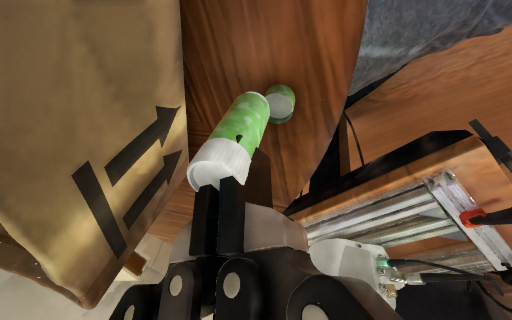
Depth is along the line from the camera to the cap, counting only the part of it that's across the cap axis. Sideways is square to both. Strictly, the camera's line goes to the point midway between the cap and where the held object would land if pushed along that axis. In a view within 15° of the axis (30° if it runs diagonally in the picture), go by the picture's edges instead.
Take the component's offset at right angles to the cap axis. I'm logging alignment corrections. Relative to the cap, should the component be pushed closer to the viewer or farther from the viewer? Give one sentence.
It should be pushed farther from the viewer.

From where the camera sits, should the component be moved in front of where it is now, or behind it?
behind

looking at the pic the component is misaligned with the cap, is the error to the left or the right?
to the left

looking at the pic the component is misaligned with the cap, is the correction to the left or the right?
to the right
